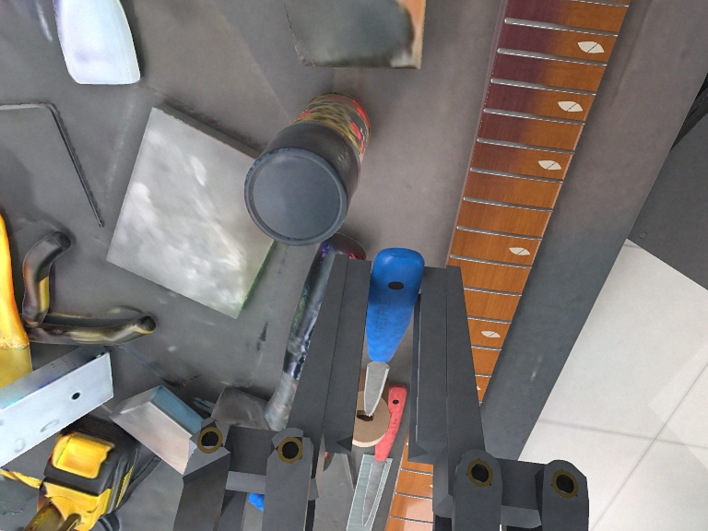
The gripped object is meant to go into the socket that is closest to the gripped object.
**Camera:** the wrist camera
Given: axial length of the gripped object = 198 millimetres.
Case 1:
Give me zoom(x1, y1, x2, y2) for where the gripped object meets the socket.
zoom(310, 370, 410, 470)
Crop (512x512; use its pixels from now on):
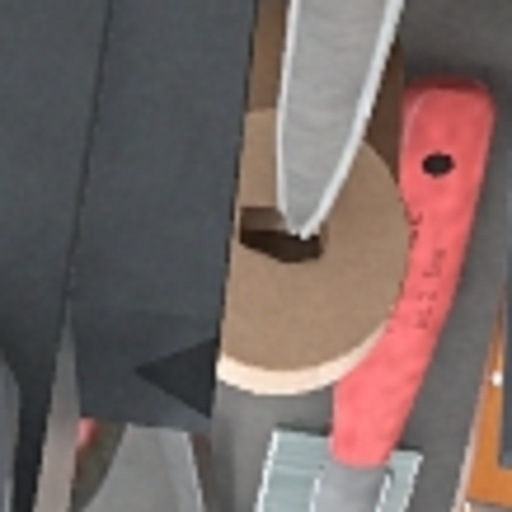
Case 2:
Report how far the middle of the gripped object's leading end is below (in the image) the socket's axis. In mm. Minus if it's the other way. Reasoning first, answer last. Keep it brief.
Leading end at (299, 231), socket at (282, 236)
Gap along the axis ≈ 4.8 mm
Pushed straight in, it lands at (298, 238)
Its miss has a component of 2.5 px down in the image
Scale that way ≈ 7.81 px/mm
Offset = 2.5 / 7.81 = 0.3 mm
=> 0.3
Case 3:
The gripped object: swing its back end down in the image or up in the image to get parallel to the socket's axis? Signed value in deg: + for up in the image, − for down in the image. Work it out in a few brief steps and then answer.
Leading end at (299, 231)
50 mm back along its center line: (321, 124)
If it were straight, that would be at (317, 148)
The difference has a component of 24.3 px up in the image
At about 9.04 px/mm, that's 24.3 / 9.04 = 2.7 mm
Its back end leans asin(2.7 / 50) = 3° that way, so its leading end points down in the image
=> -3
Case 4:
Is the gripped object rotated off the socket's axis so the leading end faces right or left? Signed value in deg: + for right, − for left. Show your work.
Leading end at (299, 231)
50 mm back along its center line: (321, 124)
If it were straight, that would be at (317, 148)
The difference has a component of 4.8 px right
At about 8.9 px/mm, that's 4.8 / 8.9 = 0.5 mm
Its back end leans asin(0.5 / 50) = 1° that way, so its leading end points left
=> -1
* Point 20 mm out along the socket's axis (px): (287, 206)
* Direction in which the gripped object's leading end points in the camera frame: [-0.02, 0.52, 0.85]
